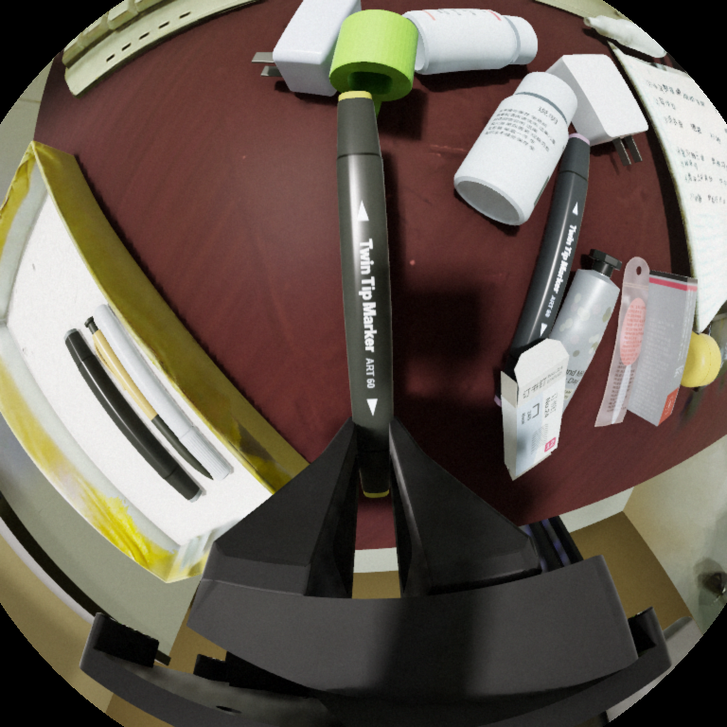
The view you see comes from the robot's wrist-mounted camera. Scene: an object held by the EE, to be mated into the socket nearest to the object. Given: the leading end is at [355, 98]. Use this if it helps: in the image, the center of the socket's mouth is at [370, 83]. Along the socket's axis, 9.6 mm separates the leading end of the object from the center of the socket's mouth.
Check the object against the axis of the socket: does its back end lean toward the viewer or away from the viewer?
Toward

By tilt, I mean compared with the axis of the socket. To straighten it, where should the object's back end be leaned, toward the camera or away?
It should be leaned away from the camera.

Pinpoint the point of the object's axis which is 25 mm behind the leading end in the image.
[359, 160]

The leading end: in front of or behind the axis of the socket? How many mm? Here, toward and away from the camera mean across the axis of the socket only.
In front, 3.3 mm

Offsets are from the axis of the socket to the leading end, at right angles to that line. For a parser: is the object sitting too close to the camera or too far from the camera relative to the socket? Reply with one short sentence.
It is too close to the camera.

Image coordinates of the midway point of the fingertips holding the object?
[373, 427]

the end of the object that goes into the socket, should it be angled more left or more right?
right

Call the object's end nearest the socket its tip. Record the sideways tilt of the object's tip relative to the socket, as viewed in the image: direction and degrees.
Left, 10°

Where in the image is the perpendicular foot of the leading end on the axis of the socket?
[366, 103]
